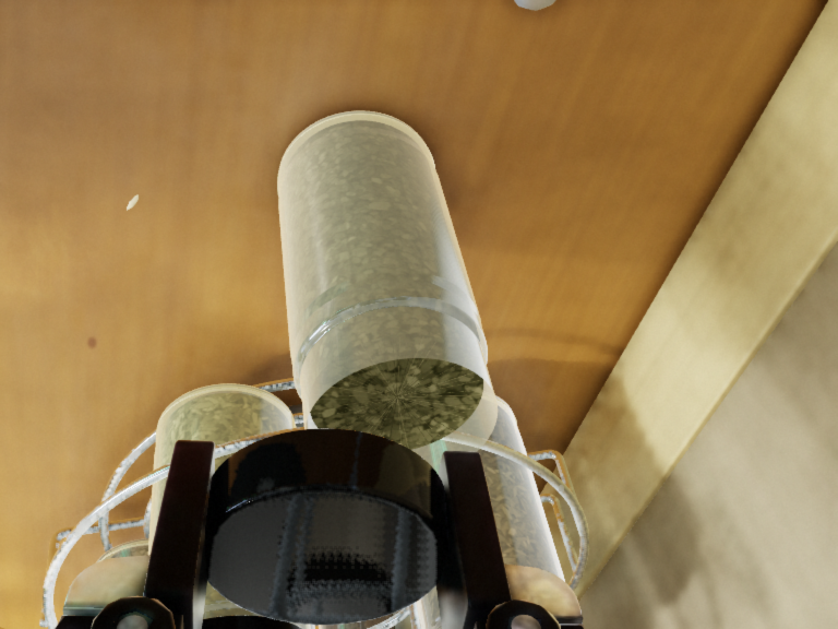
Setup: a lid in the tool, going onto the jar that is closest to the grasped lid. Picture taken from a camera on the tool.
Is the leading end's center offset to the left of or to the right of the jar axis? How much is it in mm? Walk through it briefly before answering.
Leading end at (327, 504), jar at (397, 397)
Gap along the axis ≈ 23.4 mm
Pushed straight on, it lands at (317, 411)
Its miss has a component of 80.9 px to the left
Scale that way ≈ 4.82 px/mm
Offset = 80.9 / 4.82 = 16.8 mm
So: left, 16.8 mm
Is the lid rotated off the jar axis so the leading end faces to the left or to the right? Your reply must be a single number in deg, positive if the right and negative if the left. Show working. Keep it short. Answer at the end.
Leading end at (327, 504)
10 mm back along its center line: (325, 550)
If it were straight, that would be at (331, 550)
The difference has a component of 6.2 px to the left
At about 5.55 px/mm, that's 6.2 / 5.55 = 1.1 mm
Its back end leans asin(1.1 / 10) = 6° that way, so its leading end points to the right
So: 6
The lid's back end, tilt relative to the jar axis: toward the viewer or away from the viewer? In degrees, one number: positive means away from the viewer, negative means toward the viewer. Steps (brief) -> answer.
Leading end at (327, 504)
10 mm back along its center line: (325, 550)
If it were straight, that would be at (331, 550)
The difference has a component of 0.6 px toward the viewer
At about 3.02 px/mm, that's 0.6 / 3.02 = 0.2 mm
Its back end leans asin(0.2 / 10) = 1° that way, so its leading end points away from the viewer
So: -1
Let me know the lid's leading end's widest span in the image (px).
240 px
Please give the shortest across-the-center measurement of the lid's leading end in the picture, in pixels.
142 px
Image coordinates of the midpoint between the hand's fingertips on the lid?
(326, 478)
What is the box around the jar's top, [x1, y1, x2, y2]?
[309, 335, 482, 452]
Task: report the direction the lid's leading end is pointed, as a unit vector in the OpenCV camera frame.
[-0.05, -0.68, 0.73]
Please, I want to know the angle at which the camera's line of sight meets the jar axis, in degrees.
49°
